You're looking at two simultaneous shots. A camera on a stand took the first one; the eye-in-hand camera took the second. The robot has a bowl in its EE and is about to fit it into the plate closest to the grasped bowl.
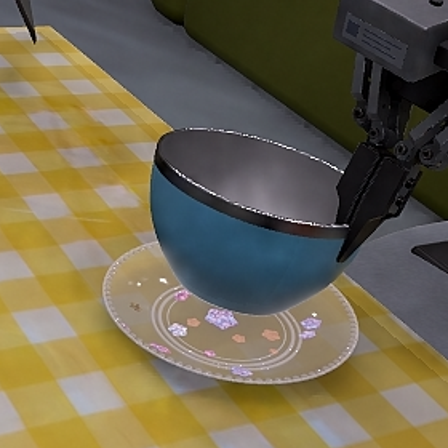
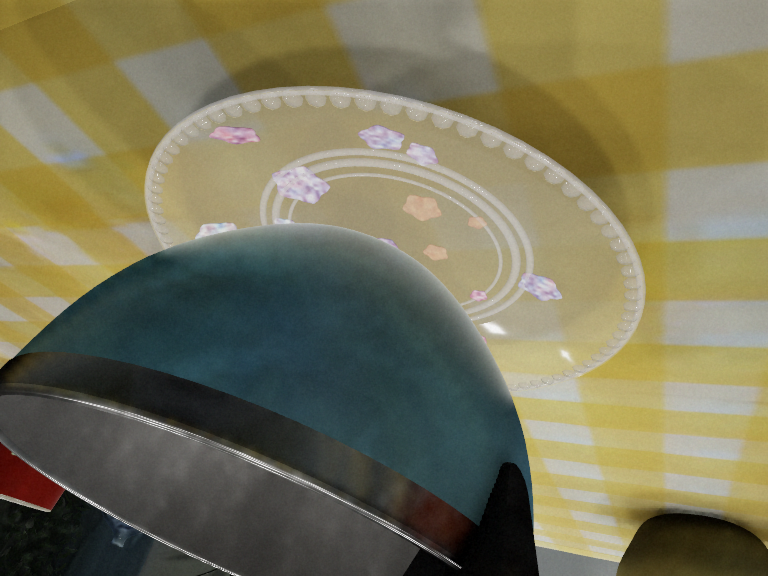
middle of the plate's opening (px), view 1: (231, 302)
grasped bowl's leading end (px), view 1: (231, 284)
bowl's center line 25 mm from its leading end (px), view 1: (244, 245)
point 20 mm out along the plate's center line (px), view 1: (238, 271)
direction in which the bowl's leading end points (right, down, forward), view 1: [-0.27, 0.89, 0.36]
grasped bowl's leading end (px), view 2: (352, 308)
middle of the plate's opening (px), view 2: (380, 291)
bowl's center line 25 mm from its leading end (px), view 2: (320, 379)
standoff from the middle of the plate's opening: 7.4 mm
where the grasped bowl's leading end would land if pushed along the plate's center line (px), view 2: (359, 287)
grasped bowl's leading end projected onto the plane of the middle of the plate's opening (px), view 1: (229, 295)
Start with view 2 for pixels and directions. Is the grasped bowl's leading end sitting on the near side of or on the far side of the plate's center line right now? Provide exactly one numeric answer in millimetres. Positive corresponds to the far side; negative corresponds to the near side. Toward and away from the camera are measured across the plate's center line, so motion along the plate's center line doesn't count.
1.3
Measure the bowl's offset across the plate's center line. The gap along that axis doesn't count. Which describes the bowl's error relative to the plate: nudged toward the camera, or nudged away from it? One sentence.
It's nudged away from the camera.
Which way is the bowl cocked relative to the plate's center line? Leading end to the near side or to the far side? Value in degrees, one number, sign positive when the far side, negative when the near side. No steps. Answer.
6
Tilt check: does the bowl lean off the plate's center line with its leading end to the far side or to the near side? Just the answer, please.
far side
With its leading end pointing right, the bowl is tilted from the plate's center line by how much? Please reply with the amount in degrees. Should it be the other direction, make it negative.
6
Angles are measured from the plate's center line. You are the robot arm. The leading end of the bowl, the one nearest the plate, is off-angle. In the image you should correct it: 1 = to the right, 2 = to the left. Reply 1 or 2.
2
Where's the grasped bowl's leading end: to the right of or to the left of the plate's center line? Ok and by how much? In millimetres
left, 6.4 mm
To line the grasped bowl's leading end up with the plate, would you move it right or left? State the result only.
right
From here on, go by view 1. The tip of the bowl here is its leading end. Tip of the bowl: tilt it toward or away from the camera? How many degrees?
Away, 6°
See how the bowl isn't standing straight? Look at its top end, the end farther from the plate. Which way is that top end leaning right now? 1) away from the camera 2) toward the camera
1
